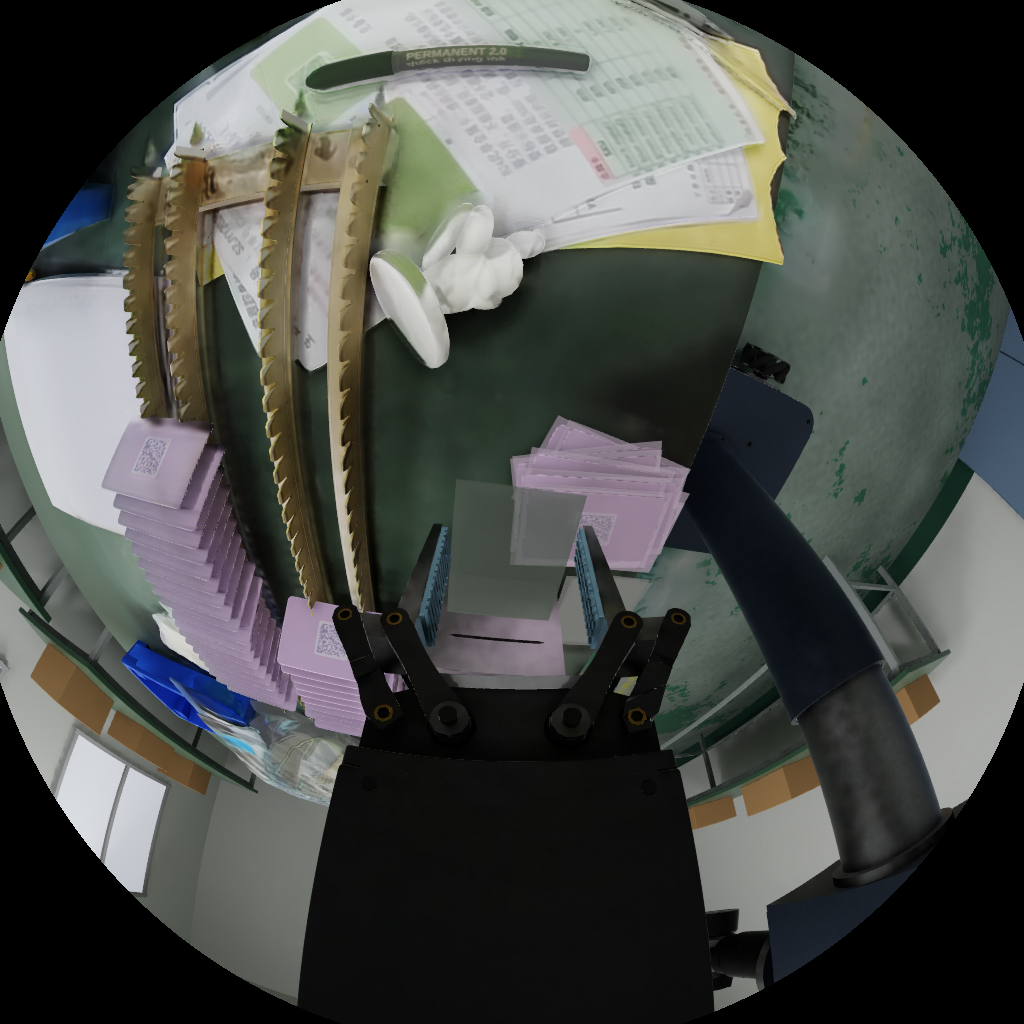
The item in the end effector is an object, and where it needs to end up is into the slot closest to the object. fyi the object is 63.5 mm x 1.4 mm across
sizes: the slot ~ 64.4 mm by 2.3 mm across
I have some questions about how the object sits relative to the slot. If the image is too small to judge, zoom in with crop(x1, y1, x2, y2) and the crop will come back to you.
crop(380, 500, 640, 760)
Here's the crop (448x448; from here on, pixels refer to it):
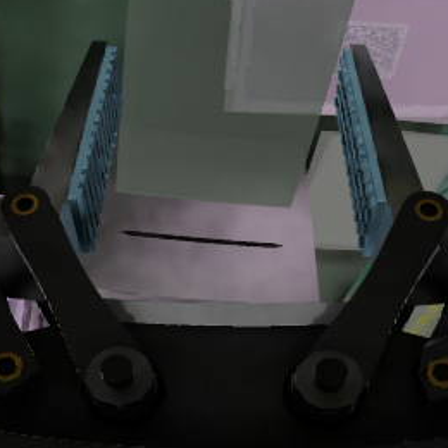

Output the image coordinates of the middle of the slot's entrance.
[202, 240]

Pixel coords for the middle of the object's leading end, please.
[204, 201]

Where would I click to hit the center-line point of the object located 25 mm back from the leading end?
[213, 151]

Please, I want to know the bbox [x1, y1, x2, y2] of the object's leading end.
[115, 191, 290, 208]

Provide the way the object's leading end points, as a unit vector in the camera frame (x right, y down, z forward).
[-0.15, 0.84, 0.52]

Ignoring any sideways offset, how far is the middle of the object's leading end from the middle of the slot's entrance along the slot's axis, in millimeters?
25.0 mm

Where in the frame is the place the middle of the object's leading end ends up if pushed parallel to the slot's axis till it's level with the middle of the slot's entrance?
[196, 239]

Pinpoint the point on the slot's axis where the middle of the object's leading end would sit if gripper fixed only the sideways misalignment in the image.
[210, 202]

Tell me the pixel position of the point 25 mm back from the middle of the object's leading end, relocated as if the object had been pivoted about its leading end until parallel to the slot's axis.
[213, 156]

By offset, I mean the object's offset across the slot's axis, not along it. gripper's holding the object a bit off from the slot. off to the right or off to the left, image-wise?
to the left

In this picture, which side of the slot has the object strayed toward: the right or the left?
It has strayed toward the left.

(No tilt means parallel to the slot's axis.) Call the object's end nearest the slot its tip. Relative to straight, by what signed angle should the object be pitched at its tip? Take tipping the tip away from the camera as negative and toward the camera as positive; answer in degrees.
-4°

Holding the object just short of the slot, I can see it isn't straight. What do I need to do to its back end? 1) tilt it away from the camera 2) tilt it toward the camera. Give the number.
2
